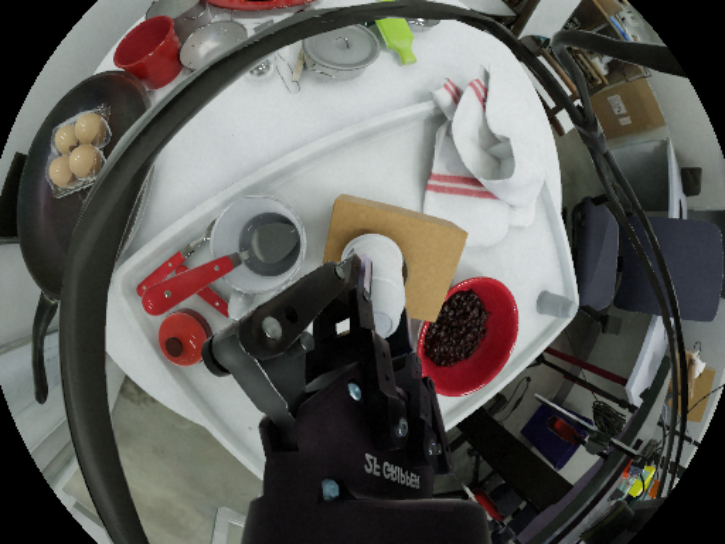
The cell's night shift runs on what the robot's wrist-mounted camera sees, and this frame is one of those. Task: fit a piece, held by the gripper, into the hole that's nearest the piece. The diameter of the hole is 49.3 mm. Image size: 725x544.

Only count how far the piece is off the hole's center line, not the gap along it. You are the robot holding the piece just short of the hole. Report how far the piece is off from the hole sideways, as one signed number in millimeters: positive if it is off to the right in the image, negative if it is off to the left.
-3.8 mm

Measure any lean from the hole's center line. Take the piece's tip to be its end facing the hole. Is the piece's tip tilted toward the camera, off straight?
Yes.

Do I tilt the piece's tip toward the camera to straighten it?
No.

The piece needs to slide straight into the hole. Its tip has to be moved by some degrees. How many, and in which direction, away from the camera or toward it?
8.5 degrees, away from the camera.

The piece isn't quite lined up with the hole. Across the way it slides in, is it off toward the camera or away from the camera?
toward
